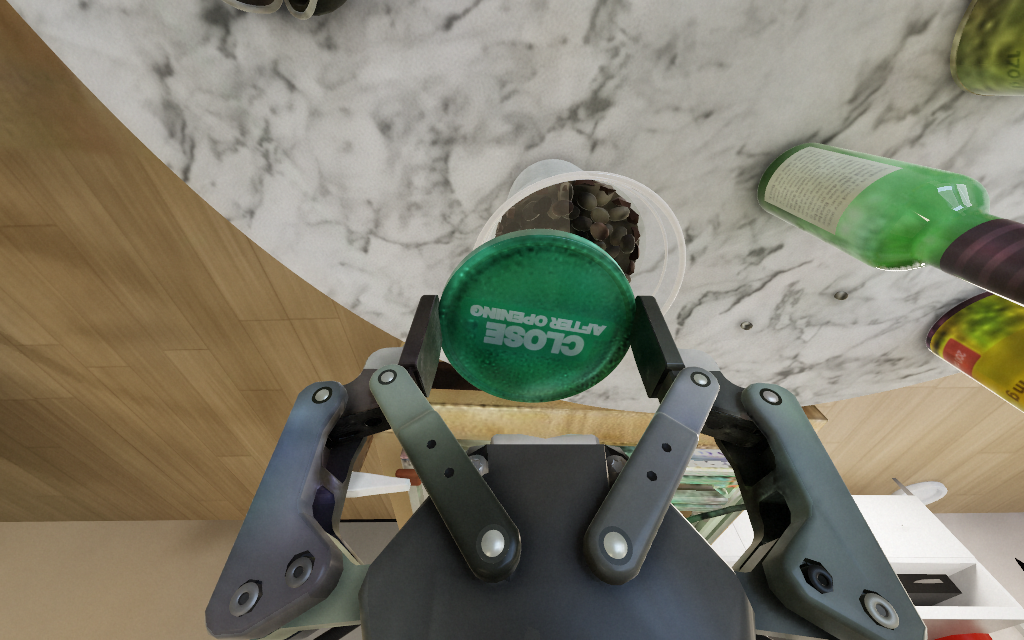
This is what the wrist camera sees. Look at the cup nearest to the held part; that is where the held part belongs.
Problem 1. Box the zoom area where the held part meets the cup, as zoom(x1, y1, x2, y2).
zoom(310, 60, 770, 520)
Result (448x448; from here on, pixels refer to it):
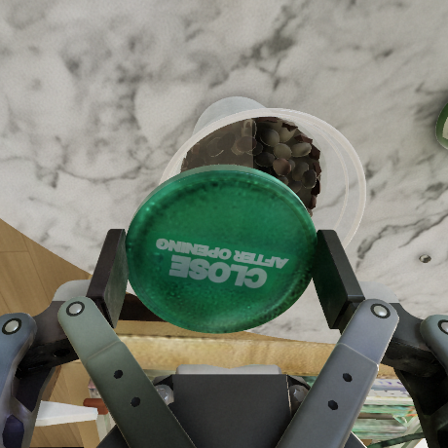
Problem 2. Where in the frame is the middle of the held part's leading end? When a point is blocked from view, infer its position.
(219, 256)
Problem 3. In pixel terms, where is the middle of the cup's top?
(258, 219)
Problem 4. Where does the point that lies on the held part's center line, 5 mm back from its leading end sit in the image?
(219, 262)
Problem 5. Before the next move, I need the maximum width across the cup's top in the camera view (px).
216
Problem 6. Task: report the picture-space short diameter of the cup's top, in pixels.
181
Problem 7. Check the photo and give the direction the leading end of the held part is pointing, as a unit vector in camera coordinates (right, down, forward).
[0.01, -0.53, 0.85]
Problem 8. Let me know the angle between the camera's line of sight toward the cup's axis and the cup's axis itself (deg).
31.8
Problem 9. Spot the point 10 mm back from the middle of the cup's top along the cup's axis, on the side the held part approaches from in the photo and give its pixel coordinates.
(262, 231)
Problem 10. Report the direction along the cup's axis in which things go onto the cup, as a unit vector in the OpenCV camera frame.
[0.00, -0.59, 0.81]
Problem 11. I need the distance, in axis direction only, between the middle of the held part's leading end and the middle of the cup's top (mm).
11
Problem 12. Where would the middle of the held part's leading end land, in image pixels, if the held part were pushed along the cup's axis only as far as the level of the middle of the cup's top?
(218, 243)
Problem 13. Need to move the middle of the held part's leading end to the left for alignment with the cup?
no
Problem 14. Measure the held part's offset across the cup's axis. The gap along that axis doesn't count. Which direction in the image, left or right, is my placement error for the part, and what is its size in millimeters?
Left, 21 mm
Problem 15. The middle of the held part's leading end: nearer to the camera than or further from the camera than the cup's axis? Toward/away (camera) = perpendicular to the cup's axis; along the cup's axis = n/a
further
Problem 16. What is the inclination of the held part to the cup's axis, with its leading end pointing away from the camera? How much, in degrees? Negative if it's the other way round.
3.7
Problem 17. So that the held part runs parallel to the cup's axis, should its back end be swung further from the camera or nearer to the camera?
further
